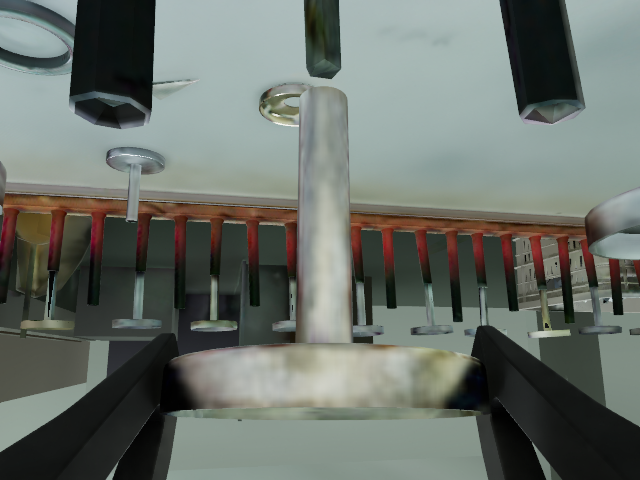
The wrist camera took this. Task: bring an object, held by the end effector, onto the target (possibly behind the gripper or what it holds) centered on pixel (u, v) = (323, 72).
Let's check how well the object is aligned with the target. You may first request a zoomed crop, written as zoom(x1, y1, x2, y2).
zoom(220, 20, 430, 230)
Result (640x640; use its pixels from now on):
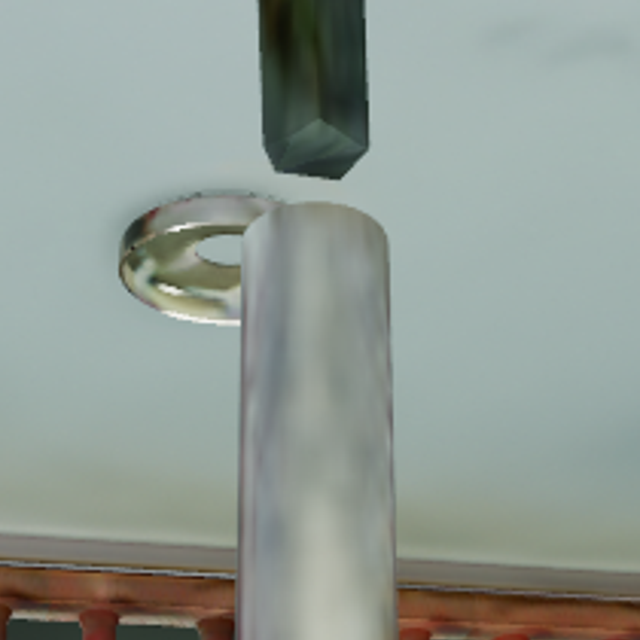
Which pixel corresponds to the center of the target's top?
x=316, y=158
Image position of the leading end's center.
x=315, y=247
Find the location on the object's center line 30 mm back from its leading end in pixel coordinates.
x=316, y=575
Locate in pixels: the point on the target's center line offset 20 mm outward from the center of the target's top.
x=317, y=383
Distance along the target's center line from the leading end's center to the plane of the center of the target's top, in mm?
7 mm
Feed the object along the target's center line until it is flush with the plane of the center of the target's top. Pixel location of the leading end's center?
x=314, y=172
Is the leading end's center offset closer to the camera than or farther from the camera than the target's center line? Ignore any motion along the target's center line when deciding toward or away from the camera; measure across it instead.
farther
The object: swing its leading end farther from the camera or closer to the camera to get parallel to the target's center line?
closer
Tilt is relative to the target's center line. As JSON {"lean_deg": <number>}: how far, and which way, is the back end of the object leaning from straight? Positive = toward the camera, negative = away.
{"lean_deg": 8}
